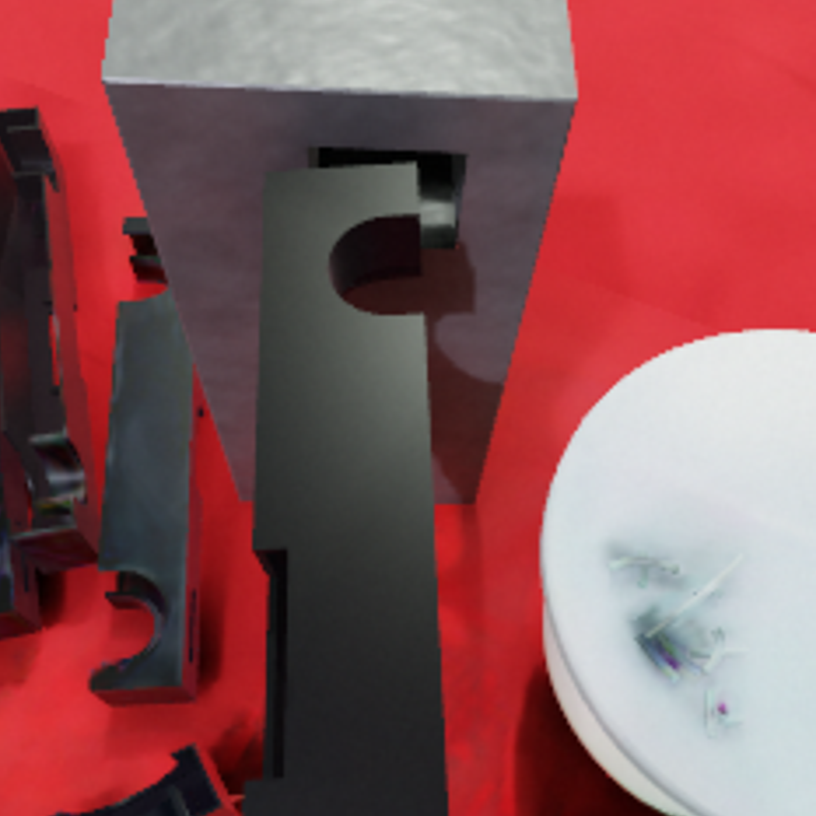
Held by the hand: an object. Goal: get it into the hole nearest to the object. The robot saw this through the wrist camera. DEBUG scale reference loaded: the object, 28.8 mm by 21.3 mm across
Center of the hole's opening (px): (386, 201)
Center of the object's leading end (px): (347, 212)
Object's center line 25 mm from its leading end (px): (348, 314)
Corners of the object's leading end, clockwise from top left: (264, 171), (416, 162), (420, 249), (286, 257)
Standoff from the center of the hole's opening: 11.4 mm
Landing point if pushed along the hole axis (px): (348, 170)
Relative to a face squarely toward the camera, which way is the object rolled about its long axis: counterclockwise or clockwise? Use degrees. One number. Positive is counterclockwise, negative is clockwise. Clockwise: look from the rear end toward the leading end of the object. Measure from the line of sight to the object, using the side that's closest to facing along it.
6
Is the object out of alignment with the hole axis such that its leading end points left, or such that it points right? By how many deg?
1° left
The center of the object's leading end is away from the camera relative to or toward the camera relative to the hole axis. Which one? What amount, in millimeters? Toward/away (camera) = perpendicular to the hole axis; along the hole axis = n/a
7.2 mm toward
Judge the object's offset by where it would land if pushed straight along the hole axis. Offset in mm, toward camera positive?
7.2 mm
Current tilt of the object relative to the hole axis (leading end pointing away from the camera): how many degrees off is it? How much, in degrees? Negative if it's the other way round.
-1
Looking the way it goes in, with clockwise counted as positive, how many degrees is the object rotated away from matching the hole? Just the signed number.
-5
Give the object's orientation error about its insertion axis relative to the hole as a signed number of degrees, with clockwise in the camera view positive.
-5°
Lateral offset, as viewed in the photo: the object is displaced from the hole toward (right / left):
Left
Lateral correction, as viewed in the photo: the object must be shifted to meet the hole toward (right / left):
Right
